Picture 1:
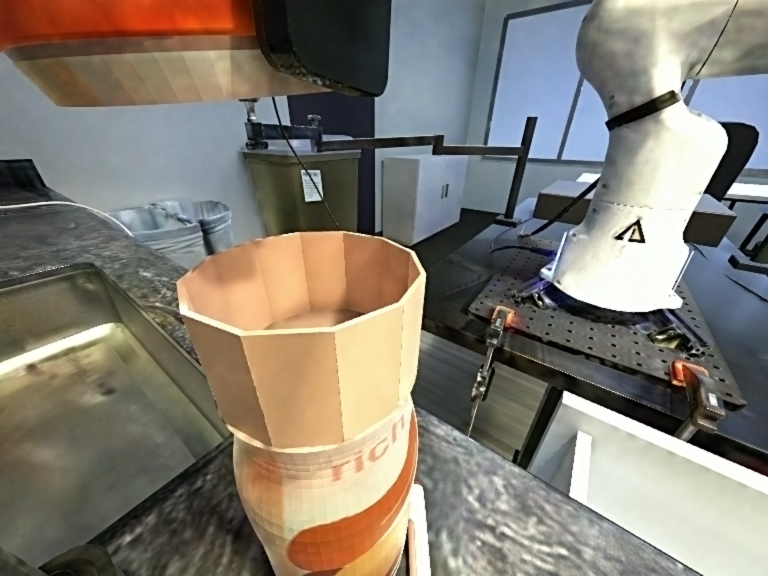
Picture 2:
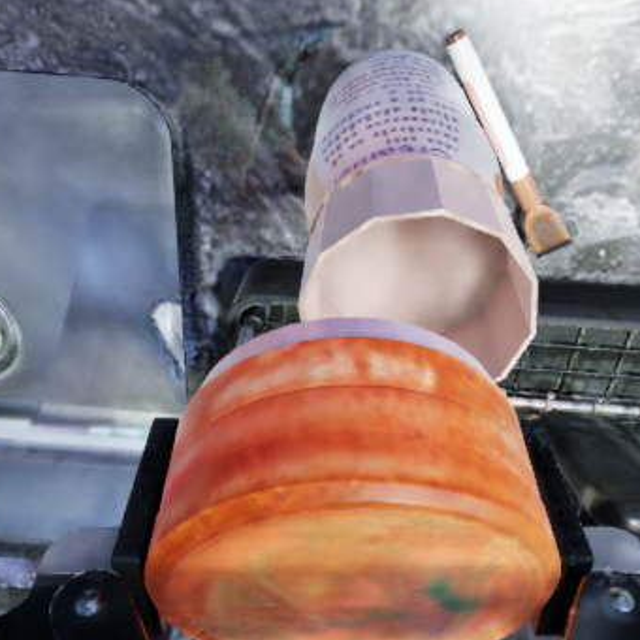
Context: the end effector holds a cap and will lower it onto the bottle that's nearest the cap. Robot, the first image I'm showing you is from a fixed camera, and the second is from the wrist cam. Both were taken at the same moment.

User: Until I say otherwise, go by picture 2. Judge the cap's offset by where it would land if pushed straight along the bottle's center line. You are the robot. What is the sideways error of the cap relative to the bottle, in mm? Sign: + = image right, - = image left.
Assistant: -18.0 mm
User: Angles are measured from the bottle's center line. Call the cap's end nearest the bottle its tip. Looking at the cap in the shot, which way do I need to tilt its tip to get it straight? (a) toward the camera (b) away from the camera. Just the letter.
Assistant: b
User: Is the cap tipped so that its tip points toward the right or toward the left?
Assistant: Its tip points toward the left.
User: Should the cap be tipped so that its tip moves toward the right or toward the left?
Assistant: Its tip should move toward the right.
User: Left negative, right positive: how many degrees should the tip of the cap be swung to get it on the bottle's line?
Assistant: 2°
